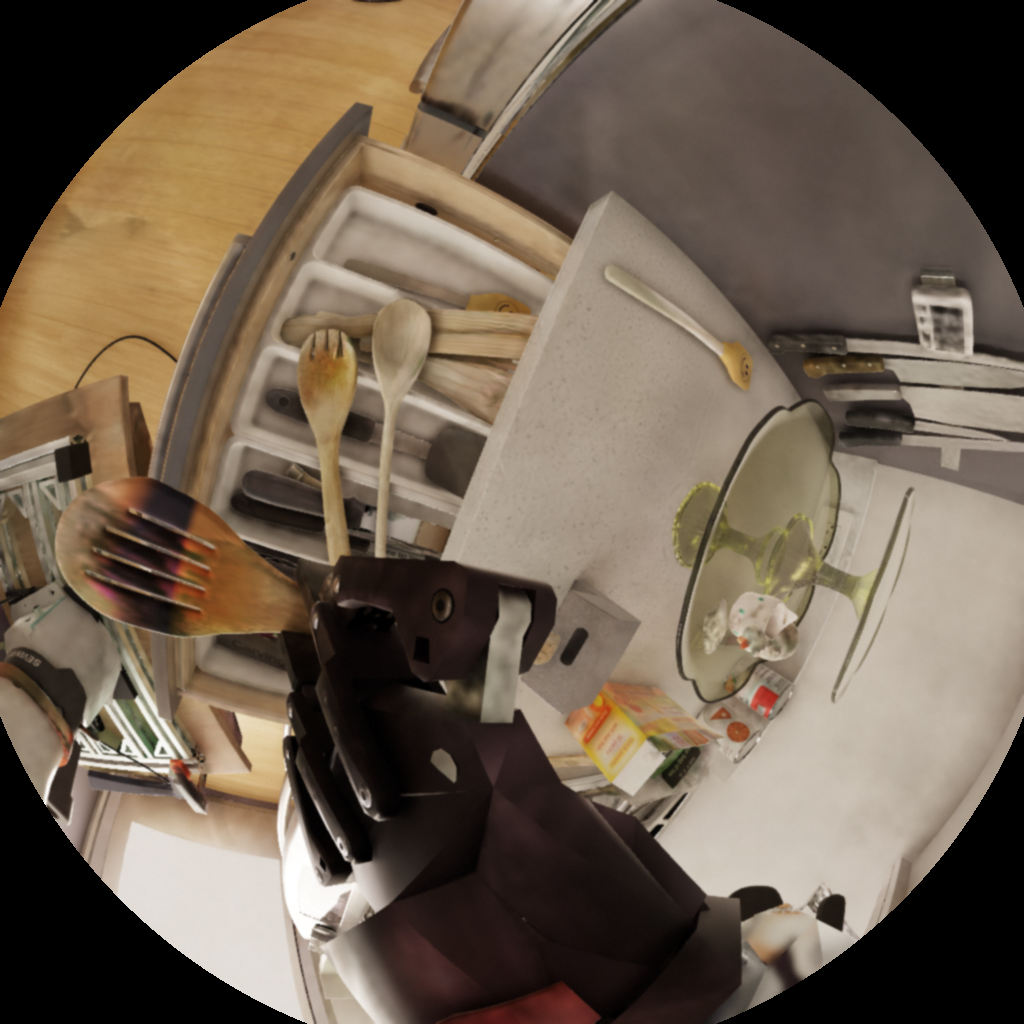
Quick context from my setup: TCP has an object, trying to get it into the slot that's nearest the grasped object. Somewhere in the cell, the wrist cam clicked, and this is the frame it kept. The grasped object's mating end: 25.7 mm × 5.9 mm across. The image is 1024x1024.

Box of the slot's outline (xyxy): [560, 627, 588, 665]
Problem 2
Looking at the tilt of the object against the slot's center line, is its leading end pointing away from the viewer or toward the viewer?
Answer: Toward
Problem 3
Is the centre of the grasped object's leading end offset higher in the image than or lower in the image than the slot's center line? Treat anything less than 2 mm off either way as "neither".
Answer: neither
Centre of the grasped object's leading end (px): (554, 649)
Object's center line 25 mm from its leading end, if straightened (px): (534, 649)
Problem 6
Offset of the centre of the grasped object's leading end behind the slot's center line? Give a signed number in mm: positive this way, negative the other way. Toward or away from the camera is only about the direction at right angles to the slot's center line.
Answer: 7.7
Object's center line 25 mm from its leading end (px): (531, 647)
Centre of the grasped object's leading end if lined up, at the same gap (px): (563, 647)
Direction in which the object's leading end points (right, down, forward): [0.68, 0.32, 0.66]
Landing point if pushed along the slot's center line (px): (564, 648)
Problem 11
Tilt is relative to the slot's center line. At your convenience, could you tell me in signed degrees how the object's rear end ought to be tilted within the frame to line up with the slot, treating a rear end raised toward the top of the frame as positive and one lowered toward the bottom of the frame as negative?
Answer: -4°
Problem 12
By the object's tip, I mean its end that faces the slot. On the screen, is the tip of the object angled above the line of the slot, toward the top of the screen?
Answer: No
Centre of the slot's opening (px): (573, 646)
